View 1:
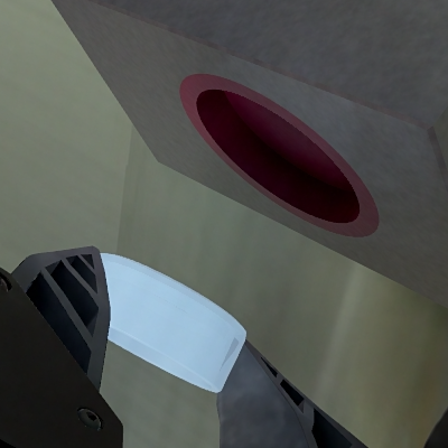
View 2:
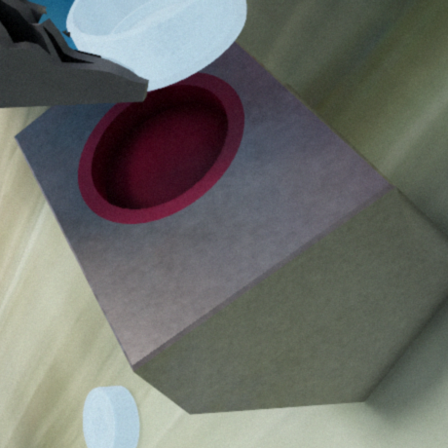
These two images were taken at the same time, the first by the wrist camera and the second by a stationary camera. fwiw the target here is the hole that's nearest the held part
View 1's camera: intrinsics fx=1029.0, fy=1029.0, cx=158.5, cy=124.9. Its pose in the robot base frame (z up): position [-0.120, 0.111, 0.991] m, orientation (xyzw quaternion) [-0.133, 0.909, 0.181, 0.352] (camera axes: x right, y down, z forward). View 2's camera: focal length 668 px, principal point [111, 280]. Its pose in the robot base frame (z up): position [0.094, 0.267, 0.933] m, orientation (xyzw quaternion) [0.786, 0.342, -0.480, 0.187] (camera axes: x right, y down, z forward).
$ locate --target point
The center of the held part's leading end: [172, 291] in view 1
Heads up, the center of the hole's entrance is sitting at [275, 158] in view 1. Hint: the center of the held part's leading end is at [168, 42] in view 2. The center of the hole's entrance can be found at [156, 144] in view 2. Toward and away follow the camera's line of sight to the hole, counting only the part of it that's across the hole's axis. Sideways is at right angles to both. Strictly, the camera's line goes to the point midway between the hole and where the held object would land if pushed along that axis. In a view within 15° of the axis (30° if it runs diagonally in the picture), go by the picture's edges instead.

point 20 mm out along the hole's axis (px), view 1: [209, 241]
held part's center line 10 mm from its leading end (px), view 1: [147, 339]
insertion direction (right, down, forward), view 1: [0.62, -0.73, 0.29]
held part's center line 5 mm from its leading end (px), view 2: [159, 20]
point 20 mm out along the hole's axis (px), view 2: [116, 89]
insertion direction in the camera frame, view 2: [0.48, 0.45, 0.75]
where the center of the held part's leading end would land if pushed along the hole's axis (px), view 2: [220, 130]
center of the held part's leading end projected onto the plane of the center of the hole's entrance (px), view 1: [259, 181]
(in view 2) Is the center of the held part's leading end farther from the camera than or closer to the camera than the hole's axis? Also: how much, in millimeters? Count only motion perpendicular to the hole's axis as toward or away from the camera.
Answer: closer, 8 mm
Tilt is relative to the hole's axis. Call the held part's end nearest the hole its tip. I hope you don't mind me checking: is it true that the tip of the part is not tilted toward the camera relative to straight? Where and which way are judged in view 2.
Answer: No
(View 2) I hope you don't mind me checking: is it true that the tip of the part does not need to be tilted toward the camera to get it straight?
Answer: Yes
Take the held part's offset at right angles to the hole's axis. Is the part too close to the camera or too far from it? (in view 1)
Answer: Too far
